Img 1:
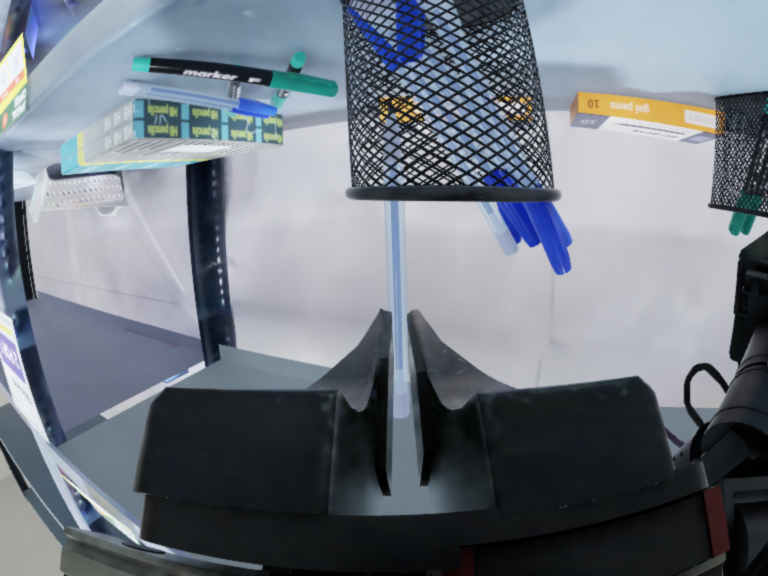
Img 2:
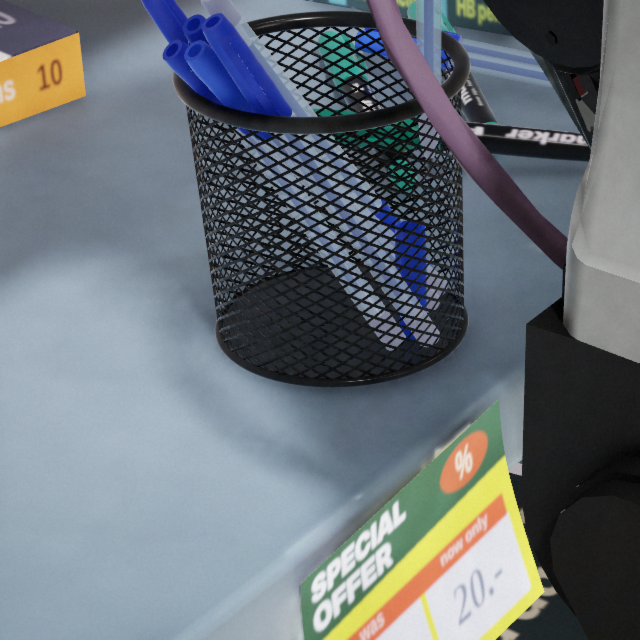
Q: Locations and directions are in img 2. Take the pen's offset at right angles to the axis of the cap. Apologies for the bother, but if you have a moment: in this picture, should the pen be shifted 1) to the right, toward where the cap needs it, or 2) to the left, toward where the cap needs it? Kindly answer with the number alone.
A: 2
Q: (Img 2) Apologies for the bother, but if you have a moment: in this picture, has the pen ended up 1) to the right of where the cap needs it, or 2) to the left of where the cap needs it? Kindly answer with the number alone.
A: 1
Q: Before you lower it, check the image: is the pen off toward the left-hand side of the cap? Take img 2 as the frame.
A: No
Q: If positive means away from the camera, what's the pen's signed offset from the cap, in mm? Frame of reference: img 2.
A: +3.9 mm
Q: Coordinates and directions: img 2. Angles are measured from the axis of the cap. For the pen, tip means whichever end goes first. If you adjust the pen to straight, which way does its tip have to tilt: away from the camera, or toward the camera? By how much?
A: Toward the camera, 3.1 degrees
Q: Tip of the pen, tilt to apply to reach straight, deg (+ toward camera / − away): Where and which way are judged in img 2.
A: 3.1°
